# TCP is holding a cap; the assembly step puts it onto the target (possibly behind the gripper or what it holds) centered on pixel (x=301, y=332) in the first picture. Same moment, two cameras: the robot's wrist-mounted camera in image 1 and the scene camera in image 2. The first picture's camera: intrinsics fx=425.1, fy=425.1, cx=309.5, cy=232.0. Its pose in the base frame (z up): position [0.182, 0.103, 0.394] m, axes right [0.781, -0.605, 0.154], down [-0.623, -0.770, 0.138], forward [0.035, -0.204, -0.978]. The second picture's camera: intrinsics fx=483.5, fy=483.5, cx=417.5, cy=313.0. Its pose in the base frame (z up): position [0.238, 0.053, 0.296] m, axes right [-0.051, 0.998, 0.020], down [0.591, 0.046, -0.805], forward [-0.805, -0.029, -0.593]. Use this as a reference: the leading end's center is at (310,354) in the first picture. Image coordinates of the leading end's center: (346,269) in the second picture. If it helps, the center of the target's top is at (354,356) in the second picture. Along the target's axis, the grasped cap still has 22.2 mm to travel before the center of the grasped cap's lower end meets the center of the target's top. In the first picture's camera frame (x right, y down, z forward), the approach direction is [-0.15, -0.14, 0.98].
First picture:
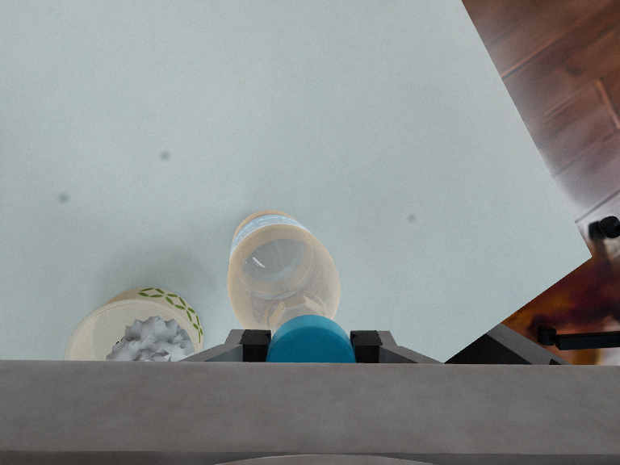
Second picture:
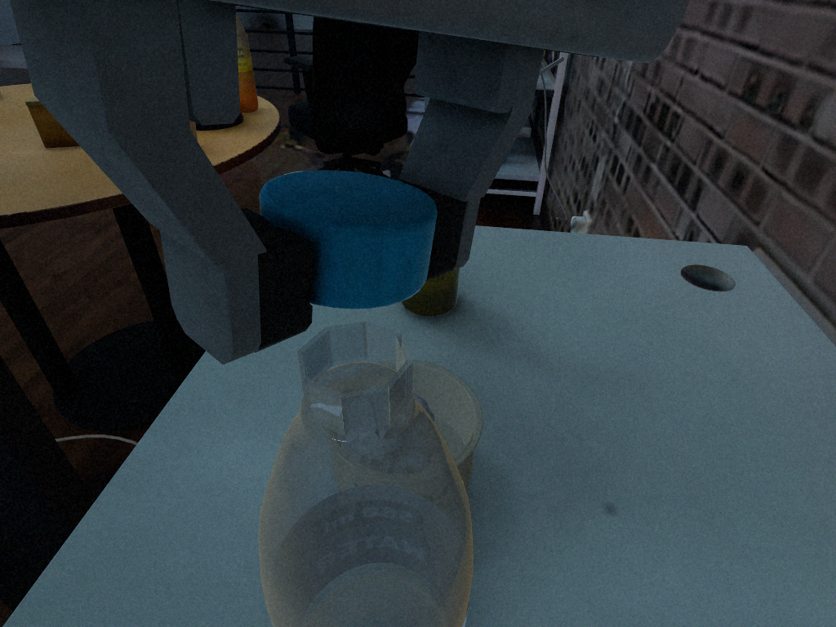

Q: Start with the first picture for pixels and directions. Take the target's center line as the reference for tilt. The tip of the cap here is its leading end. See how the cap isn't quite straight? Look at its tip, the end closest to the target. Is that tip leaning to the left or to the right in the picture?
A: Right
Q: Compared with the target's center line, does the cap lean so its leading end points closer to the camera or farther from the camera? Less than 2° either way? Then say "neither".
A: farther
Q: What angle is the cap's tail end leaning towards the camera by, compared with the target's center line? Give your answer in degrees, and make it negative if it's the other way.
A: 3.9
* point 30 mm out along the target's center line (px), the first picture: (312,363)
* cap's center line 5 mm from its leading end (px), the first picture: (310,359)
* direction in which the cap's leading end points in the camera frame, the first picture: [-0.01, -0.12, 0.99]
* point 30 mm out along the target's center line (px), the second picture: (345,232)
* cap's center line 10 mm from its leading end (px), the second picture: (349,220)
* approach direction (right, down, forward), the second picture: [-0.02, 0.81, 0.59]
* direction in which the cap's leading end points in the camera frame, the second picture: [-0.13, 0.85, 0.51]
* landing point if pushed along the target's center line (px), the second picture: (353,357)
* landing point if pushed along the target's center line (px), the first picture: (302,331)
